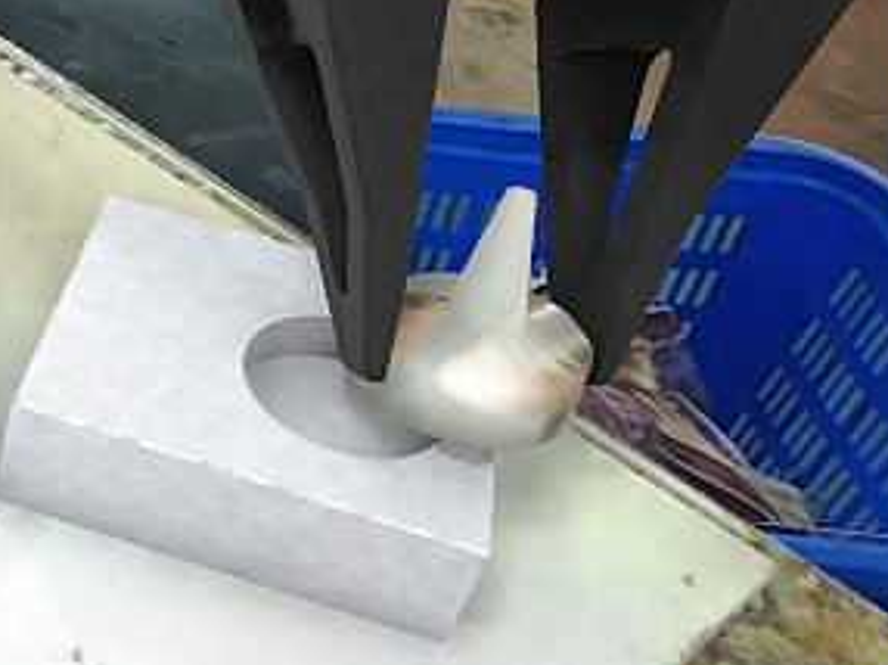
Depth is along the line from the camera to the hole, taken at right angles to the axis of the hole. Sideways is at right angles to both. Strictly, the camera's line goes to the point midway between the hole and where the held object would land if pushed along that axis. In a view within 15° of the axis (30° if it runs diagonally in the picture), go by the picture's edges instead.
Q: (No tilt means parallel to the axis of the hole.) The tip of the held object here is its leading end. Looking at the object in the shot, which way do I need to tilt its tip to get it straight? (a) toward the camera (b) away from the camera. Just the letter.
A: b

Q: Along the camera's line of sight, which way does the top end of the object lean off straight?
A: Away from the camera

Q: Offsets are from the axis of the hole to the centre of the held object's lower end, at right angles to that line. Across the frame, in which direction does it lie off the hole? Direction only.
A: right

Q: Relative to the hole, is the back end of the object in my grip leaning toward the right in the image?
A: No

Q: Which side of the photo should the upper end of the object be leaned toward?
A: The right.
